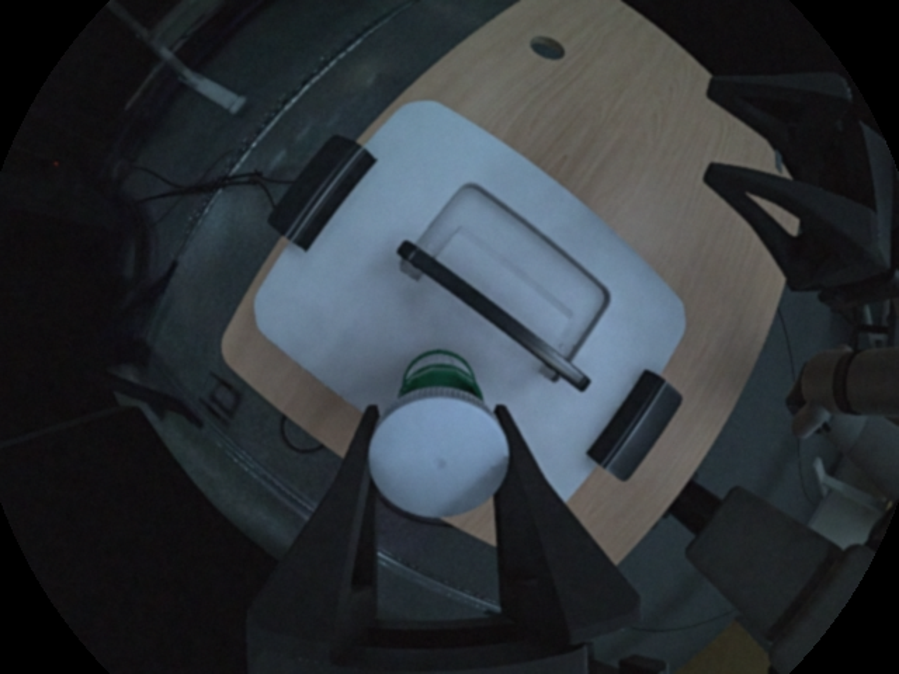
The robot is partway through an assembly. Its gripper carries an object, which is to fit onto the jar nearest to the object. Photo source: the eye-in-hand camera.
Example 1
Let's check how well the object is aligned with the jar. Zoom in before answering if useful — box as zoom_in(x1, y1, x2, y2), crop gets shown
zoom_in(290, 290, 540, 540)
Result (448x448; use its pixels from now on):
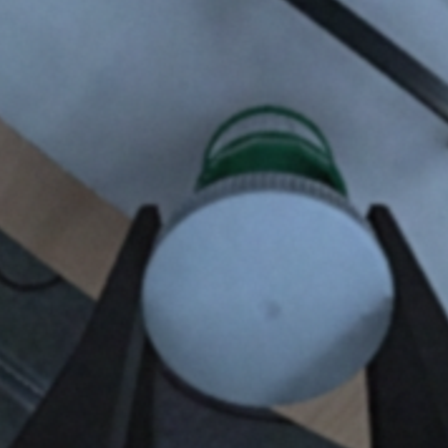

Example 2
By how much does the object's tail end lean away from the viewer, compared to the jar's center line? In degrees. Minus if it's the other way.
3

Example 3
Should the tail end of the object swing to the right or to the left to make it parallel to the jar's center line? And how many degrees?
left, 1°

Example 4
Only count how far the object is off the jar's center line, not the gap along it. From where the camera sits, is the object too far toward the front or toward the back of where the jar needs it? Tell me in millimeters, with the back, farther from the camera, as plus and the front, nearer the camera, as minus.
+2.6 mm

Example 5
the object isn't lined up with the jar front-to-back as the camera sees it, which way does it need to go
forward, toward the camera

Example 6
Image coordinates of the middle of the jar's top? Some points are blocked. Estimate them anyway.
(271, 220)

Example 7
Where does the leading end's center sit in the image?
(266, 284)

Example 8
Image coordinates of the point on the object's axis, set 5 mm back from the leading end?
(267, 298)

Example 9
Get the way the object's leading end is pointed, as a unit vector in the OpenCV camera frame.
[-0.06, -0.13, 0.99]

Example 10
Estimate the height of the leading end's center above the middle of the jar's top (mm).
28.2 mm

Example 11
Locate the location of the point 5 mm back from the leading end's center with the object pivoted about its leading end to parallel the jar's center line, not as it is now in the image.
(267, 297)

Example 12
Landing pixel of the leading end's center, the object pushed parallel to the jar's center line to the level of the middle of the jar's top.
(265, 232)

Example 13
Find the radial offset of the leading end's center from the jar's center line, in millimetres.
3.0 mm
